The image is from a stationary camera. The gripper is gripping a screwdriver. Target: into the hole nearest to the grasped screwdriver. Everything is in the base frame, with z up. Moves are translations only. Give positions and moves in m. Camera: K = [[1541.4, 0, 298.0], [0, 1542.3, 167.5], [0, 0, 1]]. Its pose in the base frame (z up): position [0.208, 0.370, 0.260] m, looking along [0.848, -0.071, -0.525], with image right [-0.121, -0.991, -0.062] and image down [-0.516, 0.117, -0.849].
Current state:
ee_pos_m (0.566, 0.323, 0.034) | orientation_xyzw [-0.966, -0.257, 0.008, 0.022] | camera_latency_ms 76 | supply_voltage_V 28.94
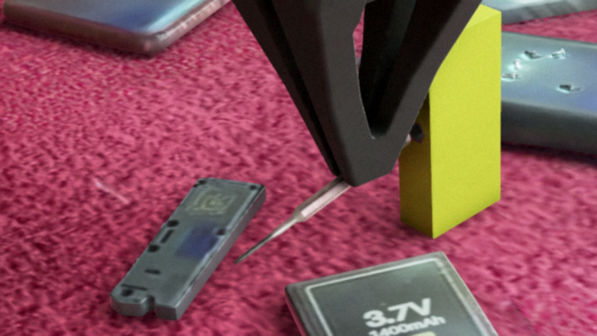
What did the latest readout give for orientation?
[-0.966, -0.257, 0.008, 0.022]
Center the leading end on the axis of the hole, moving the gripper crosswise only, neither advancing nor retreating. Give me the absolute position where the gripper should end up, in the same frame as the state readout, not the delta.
(0.566, 0.323, 0.034)
